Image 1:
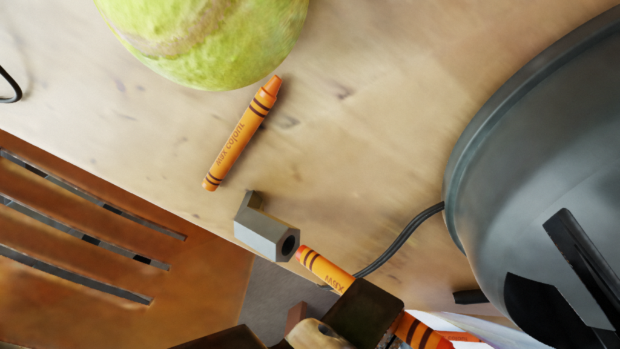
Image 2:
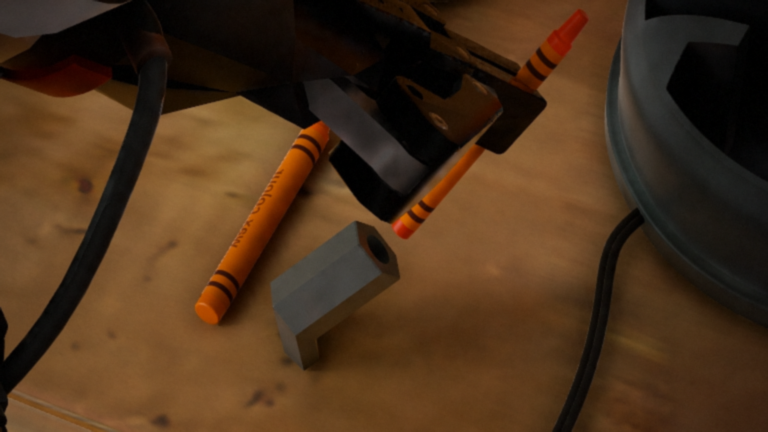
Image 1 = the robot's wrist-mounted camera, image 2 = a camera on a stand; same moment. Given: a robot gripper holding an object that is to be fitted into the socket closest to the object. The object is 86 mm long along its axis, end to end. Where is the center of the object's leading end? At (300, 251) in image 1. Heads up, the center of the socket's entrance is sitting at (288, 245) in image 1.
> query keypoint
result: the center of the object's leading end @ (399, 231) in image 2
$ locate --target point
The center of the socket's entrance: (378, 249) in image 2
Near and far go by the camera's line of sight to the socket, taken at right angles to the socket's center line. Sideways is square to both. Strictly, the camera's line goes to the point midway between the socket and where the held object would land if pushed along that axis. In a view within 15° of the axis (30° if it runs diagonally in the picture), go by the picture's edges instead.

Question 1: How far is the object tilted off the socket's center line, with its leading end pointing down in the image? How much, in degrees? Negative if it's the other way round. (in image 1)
-5
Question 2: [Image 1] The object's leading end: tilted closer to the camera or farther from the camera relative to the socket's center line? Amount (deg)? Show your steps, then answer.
If it were straight, the object would be seen about 59° from end-on
It's seen about 47° from end-on
Its tail end leans 59 - 47 = 12° closer to the camera, so its leading end points farther from the camera
So: 12 degrees farther
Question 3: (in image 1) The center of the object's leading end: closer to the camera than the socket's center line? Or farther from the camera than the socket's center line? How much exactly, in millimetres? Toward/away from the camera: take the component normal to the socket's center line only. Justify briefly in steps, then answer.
Image 1: leading end at (300, 251), socket at (288, 245)
Image 2: leading end at (399, 231), socket at (378, 249)
Let g be the gap along the axis, d the offset away from image 1's camera, and s the offset downward in image 1
s ≈ 0.0 mm
In image 1 it looks 6.9 mm out along the axis: 0.83 g + 0.55 d = 6.9
In image 2 it looks -0.6 mm across the axis (down is positive): 0.99 d - 0.14 s = -0.6
Solving: g = 8.7 mm, d = -0.6 mm
So: 0.6 mm closer
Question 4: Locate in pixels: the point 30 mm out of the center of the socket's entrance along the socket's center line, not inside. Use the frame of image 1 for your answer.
(334, 270)
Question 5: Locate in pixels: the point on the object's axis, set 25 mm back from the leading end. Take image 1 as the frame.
(333, 275)
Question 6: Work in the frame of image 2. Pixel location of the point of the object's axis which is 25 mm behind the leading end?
(450, 171)
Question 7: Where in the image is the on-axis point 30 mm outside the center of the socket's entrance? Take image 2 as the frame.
(455, 193)
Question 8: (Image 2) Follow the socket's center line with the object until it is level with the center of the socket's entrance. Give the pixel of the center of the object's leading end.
(377, 247)
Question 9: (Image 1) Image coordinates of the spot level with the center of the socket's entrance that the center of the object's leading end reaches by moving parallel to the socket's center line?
(287, 245)
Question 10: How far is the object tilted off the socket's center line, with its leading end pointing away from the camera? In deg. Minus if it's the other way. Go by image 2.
3
